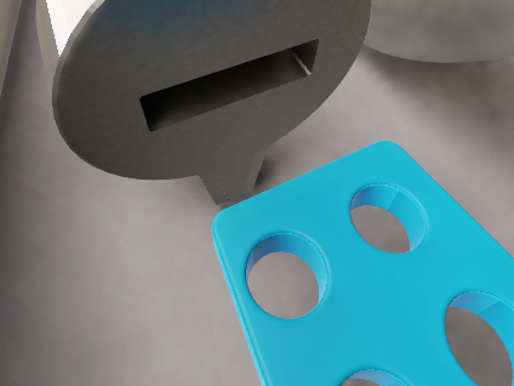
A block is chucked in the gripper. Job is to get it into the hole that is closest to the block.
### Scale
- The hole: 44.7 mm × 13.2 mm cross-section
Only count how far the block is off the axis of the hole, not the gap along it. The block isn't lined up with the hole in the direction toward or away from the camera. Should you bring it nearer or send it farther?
Farther
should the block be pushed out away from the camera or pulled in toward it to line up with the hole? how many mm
pushed out away from the camera, 2.6 mm
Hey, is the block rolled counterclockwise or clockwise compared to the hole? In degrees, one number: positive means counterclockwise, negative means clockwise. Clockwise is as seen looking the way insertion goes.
-0.2
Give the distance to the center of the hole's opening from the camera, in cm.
8.7 cm
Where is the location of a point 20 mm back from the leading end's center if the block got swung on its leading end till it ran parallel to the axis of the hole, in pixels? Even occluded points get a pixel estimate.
(367, 289)
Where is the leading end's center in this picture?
(301, 183)
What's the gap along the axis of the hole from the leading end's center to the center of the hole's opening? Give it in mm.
29.5 mm
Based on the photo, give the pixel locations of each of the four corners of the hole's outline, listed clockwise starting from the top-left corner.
(138, 97), (319, 38), (310, 74), (149, 132)
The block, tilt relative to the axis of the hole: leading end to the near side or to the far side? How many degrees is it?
4.7° to the far side
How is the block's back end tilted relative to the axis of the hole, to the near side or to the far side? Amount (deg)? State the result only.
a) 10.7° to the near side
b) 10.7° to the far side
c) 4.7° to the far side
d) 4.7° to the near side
d
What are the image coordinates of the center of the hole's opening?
(236, 84)
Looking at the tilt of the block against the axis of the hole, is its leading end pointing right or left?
left
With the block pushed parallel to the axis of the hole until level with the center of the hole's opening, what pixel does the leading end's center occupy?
(235, 77)
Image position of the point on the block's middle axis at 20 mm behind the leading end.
(371, 285)
